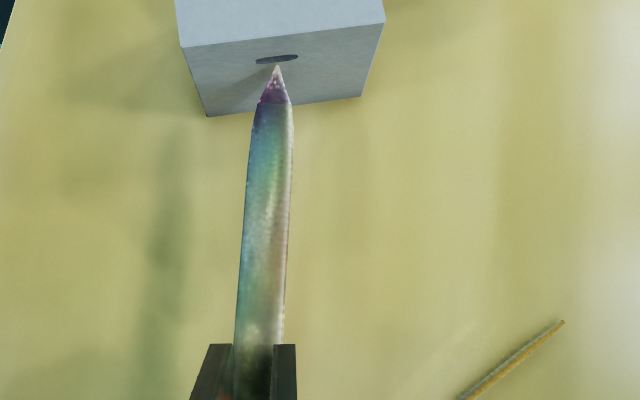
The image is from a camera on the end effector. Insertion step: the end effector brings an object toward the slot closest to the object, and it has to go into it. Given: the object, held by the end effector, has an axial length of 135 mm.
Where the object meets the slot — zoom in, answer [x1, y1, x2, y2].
[190, 30, 350, 190]
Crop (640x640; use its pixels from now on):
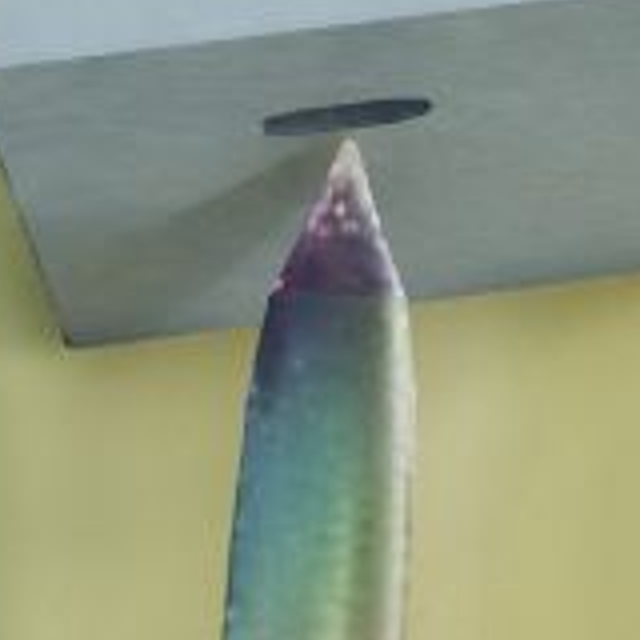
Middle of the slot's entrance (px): [345, 117]
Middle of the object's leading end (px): [349, 139]
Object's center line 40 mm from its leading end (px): [316, 576]
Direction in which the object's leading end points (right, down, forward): [0.05, -0.97, 0.24]
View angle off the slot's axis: 62 deg
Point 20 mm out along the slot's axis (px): [381, 328]
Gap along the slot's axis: 1.7 mm
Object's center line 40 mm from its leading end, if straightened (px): [424, 572]
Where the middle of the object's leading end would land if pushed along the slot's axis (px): [346, 122]

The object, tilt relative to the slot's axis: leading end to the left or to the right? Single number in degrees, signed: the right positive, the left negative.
13

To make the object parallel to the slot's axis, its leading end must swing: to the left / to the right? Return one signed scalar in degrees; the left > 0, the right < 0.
13
